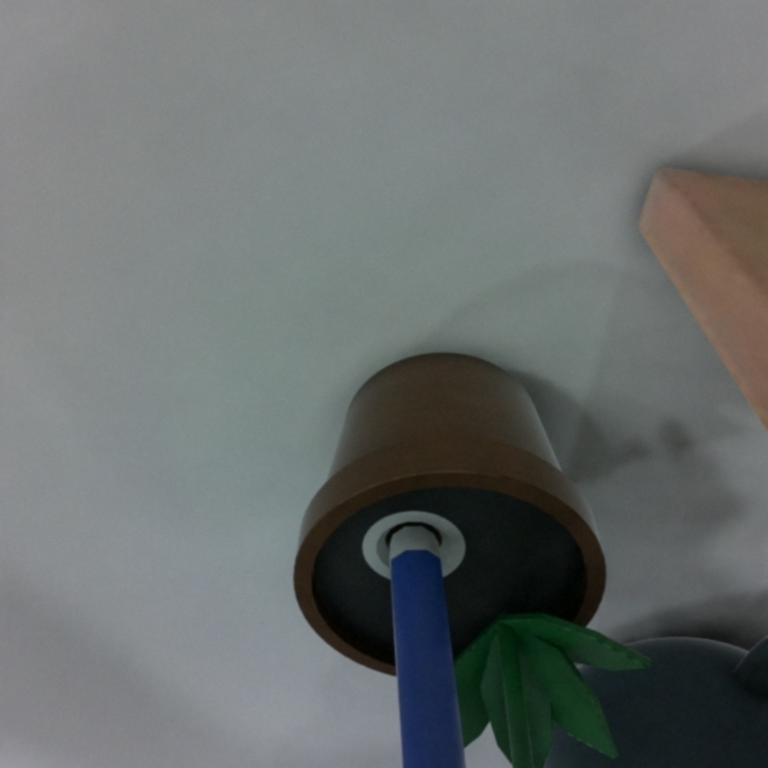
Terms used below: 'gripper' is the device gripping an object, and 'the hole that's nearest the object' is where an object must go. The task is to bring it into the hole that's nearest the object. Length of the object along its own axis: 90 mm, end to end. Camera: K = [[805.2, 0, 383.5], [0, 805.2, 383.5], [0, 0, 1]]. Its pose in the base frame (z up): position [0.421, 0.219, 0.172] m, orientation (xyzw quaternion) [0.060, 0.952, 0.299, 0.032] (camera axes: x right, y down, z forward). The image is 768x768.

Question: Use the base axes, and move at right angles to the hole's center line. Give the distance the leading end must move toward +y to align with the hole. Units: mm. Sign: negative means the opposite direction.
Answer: +4.3
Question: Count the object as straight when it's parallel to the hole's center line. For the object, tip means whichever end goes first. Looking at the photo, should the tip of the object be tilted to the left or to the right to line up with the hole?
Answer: To the right.
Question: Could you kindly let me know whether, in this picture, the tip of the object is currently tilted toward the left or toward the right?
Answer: The tip is tilted toward the left.
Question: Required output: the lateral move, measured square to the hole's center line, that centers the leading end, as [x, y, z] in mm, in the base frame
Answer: [0.3, 4.3, 0.0]
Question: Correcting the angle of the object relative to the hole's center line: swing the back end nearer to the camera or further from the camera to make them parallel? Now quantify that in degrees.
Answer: 4° nearer
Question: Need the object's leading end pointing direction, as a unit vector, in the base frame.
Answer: [0.06, -0.07, -1.00]
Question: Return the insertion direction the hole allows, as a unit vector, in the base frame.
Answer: [0.00, 0.00, -1.00]
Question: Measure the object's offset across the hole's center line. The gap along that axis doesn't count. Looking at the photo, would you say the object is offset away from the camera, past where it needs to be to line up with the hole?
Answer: No
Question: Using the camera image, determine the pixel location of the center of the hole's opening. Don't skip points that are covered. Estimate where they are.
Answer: [413, 548]
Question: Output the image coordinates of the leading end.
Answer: [412, 539]
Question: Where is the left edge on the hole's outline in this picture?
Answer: [378, 548]
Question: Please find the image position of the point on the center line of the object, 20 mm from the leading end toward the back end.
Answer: [420, 620]
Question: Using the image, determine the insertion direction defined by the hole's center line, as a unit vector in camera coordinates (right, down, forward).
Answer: [0.03, -0.57, 0.82]
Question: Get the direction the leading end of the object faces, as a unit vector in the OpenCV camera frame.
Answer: [-0.04, -0.62, 0.78]
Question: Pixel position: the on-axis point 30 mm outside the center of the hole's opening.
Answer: [414, 669]
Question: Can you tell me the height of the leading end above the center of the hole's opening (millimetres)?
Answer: 1.4
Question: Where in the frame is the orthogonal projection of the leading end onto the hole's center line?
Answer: [413, 553]
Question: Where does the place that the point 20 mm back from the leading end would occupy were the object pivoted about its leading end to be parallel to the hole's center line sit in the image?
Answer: [413, 616]
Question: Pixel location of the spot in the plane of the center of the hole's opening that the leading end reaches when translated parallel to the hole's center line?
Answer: [412, 534]
